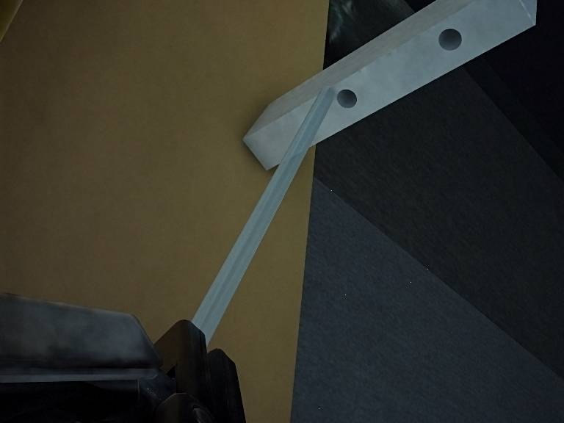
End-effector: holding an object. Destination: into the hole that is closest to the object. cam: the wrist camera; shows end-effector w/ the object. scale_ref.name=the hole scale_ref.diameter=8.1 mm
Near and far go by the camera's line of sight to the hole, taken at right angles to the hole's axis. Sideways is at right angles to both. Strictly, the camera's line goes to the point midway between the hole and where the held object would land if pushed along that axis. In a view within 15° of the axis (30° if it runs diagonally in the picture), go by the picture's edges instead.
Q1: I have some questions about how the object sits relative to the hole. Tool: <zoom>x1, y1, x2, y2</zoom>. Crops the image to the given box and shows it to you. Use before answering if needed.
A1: <zoom>260, 60, 370, 170</zoom>
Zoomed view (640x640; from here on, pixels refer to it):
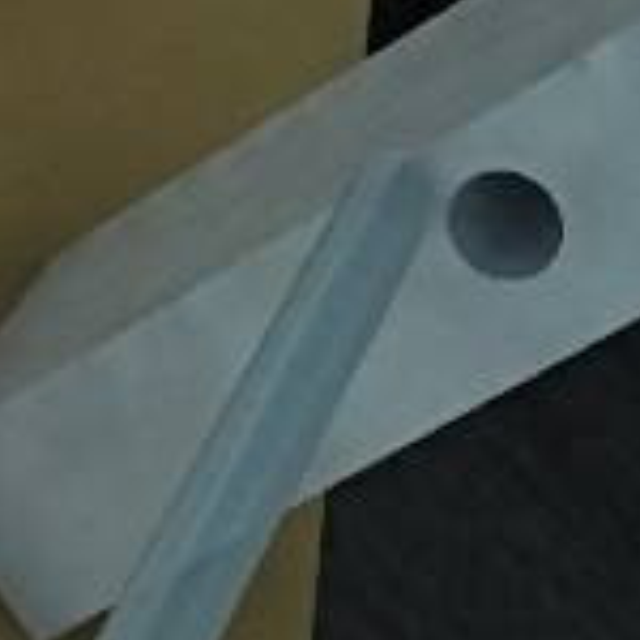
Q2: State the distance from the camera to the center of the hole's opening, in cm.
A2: 26.4 cm
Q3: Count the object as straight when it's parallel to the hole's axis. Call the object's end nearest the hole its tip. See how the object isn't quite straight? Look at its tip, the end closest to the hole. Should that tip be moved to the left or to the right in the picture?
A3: Right
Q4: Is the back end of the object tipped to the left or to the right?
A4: right
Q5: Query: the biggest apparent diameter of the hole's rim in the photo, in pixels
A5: 120 px
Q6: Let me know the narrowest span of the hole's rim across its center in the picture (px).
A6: 106 px
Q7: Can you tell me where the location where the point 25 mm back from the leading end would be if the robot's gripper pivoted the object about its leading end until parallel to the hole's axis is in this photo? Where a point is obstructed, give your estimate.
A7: (292, 360)
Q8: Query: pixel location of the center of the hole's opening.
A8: (504, 225)
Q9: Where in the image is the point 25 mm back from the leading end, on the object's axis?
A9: (305, 363)
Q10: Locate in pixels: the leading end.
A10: (396, 192)
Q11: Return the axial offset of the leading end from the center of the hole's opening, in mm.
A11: 0.2 mm
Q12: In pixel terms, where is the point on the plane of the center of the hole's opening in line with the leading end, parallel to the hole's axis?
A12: (397, 190)
